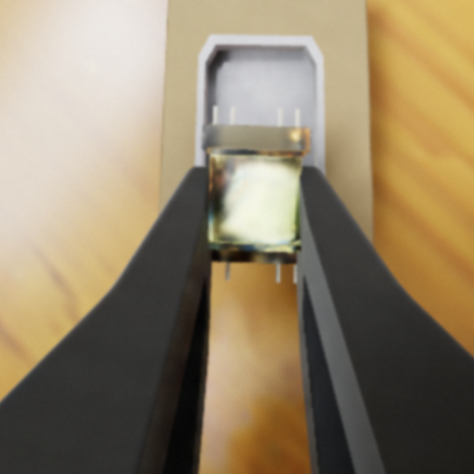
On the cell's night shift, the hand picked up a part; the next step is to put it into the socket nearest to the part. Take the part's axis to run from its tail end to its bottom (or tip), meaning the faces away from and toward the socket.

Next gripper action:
Shift the part 11 mm up in the image. Then slide it straight in.
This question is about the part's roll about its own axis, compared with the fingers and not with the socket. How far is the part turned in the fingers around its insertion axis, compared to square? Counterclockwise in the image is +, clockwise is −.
-2°
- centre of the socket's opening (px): x=260, y=124
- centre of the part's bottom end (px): x=254, y=190
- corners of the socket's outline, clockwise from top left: x=205, y=44, x=316, y=45, x=318, y=209, x=200, y=207
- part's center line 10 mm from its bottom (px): x=254, y=196
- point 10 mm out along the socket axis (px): x=260, y=122
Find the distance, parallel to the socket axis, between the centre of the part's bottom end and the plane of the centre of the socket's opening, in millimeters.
Unclear from nearly end-on: roughly 11 to 26 mm. A look from the side would help.
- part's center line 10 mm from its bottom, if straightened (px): x=254, y=195
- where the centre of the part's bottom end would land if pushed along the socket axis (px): x=255, y=183
